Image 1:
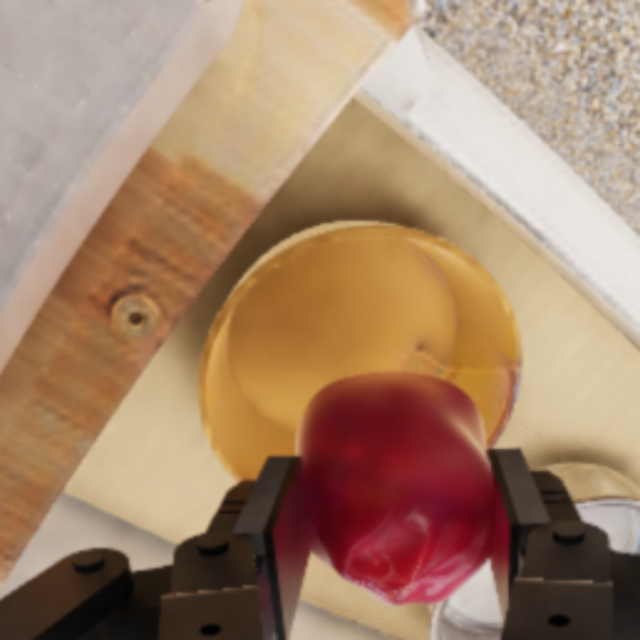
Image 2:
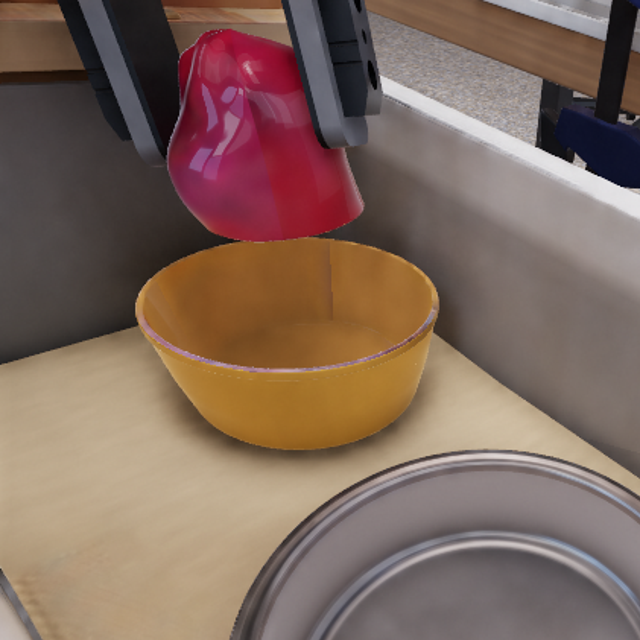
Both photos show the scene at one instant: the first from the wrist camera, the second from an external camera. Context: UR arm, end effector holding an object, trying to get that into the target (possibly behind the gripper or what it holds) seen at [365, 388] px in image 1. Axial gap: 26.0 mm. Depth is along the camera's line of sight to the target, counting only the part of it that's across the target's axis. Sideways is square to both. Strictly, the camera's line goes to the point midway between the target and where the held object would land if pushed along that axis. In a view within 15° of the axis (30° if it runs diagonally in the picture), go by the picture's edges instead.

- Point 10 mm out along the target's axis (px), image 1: (374, 408)
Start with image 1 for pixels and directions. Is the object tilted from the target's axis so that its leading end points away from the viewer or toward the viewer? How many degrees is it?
Away, 2.6°
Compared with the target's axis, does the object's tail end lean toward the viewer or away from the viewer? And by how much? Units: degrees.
Toward, 2.6°
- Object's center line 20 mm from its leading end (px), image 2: (263, 133)
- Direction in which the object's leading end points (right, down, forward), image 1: [-0.15, -0.46, 0.88]
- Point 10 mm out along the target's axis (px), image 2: (293, 264)
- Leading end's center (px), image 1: (388, 448)
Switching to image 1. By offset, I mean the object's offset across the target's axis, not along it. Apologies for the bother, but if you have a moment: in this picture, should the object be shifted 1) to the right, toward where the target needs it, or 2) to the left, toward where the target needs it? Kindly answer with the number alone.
1
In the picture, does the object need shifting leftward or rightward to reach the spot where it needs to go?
It needs shifting rightward.
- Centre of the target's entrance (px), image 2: (298, 295)
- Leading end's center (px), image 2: (282, 212)
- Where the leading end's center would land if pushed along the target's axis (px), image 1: (363, 392)
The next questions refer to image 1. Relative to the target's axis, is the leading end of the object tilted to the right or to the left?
Right
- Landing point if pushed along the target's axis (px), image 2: (294, 297)
